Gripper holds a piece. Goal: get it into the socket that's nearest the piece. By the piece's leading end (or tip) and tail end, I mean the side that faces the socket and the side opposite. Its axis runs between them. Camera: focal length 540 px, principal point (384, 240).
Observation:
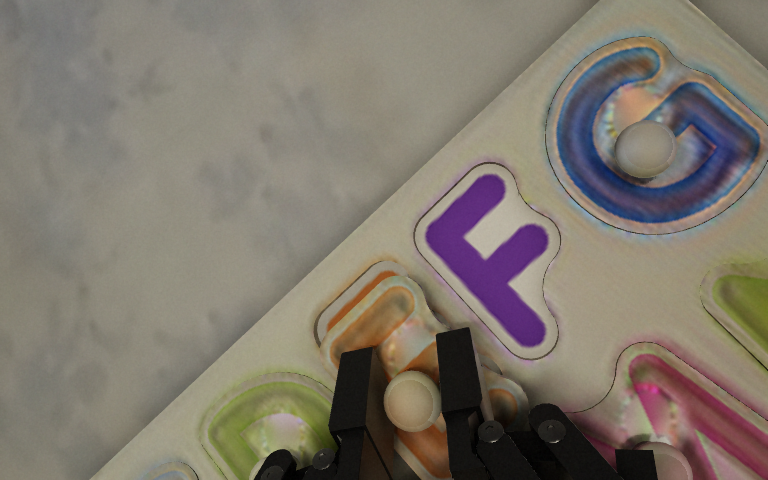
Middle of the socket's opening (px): (404, 355)
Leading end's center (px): (421, 377)
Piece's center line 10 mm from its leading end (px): (414, 383)
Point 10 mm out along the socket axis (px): (396, 362)
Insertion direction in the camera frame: [0.22, 0.05, 0.97]
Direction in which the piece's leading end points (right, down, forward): [0.22, 0.11, 0.97]

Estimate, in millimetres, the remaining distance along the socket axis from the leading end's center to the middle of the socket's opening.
Can't tell exactly from nearly end-on: about 3 to 18 mm. A look from the side would settle it.
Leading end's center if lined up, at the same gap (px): (397, 361)
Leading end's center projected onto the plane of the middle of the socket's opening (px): (426, 370)
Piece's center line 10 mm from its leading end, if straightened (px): (414, 386)

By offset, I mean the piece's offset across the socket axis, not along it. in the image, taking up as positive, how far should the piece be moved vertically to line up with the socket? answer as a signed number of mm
+3 mm

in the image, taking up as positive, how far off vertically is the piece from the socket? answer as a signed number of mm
-3 mm

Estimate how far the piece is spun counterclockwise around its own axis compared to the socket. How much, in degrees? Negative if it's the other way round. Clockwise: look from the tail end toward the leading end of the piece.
1

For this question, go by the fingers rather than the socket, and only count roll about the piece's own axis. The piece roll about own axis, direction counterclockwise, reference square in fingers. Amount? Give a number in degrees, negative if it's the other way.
32

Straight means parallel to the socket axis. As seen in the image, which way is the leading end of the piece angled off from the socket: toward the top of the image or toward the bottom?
bottom
